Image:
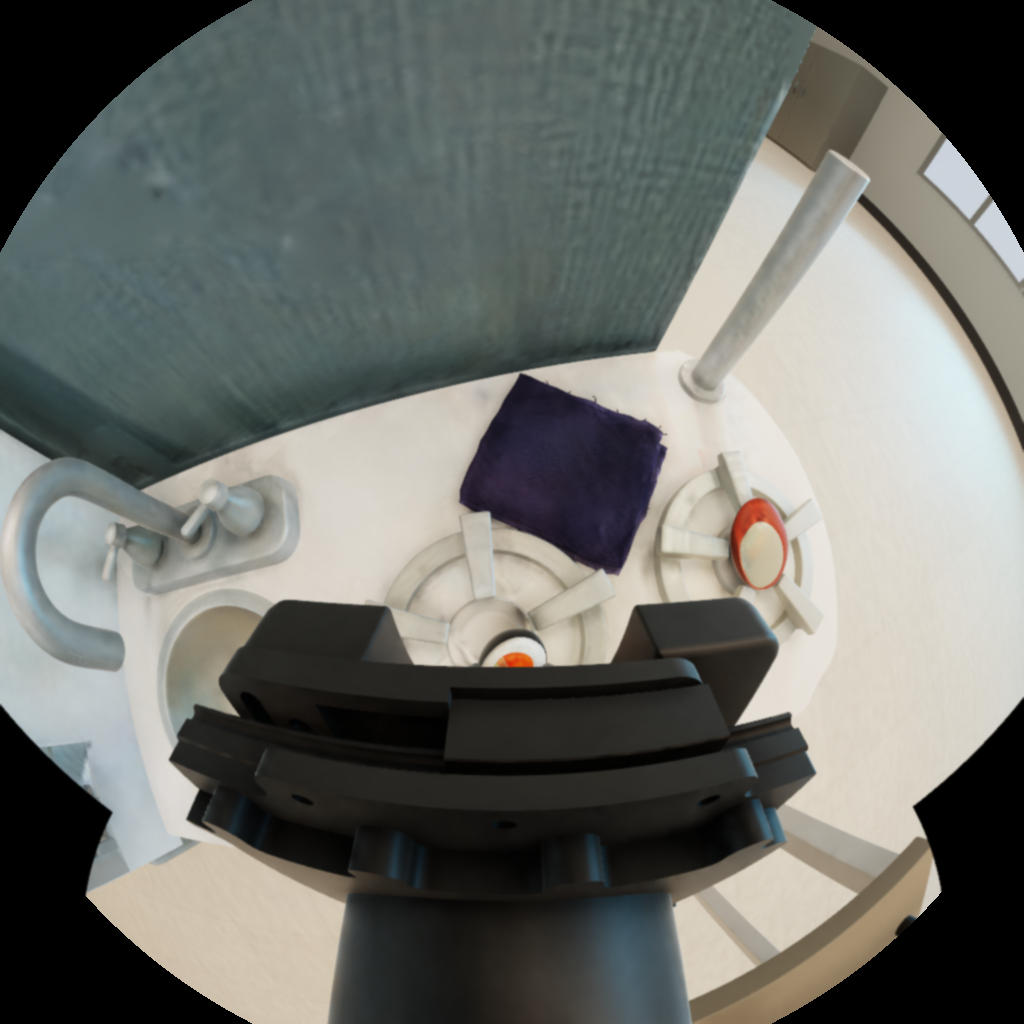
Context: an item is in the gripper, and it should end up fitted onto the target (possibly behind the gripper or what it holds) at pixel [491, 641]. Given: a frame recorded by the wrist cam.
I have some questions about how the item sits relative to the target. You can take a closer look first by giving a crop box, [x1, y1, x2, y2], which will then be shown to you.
[440, 560, 600, 720]
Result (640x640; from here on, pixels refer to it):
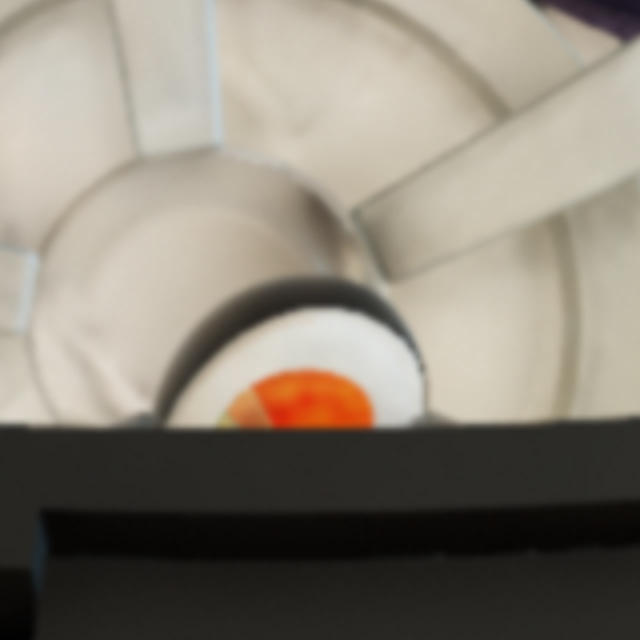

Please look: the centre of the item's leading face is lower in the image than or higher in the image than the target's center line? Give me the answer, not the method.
Lower

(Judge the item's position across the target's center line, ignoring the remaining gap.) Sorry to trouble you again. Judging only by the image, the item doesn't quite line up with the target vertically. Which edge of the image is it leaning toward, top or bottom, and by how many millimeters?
Bottom, 8.7 mm

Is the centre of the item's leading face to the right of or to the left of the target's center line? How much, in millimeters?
9.4 mm right

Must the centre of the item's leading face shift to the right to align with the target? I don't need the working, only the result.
No

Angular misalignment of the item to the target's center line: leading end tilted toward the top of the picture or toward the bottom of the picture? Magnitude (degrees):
8 degrees up

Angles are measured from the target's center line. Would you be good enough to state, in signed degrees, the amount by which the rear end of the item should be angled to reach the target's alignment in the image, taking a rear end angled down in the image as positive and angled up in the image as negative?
-8°

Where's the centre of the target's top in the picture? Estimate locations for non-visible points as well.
x=205, y=326

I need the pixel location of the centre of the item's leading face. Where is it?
x=281, y=408

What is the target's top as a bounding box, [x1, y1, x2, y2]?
[74, 197, 336, 456]

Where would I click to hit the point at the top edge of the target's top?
x=206, y=196

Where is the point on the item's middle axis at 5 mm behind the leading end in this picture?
x=285, y=417

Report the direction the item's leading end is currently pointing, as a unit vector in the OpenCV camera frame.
[-0.09, 0.16, 0.98]

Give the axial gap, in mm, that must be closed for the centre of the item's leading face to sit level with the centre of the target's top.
Hard to tell when looking along the axis: about 16 to 39 mm. A look from the side would help.

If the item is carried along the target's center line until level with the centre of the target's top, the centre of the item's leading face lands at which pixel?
x=275, y=391
